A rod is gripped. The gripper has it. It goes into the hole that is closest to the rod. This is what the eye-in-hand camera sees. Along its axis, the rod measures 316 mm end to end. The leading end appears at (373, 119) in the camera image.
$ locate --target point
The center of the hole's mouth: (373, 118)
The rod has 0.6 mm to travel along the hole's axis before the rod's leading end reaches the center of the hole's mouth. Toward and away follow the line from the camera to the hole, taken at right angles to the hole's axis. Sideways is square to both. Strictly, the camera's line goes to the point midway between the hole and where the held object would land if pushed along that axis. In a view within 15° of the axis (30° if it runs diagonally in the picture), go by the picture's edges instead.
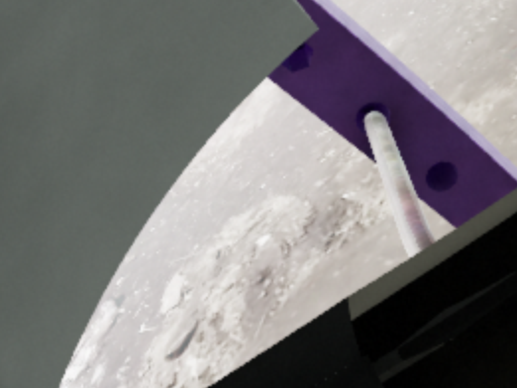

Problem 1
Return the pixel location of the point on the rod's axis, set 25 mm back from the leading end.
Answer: (385, 147)
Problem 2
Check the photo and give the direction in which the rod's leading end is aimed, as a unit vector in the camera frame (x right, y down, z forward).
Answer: [-0.09, -0.49, 0.86]
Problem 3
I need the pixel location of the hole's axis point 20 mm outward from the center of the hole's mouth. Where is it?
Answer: (384, 143)
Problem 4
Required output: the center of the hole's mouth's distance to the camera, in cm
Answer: 25.8 cm
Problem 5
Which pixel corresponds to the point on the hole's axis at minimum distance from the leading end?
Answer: (373, 119)
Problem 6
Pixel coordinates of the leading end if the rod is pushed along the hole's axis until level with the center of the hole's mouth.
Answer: (373, 118)
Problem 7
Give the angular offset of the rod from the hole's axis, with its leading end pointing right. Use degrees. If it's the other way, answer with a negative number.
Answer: 1
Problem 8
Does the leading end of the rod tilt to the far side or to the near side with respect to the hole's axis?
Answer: Far side
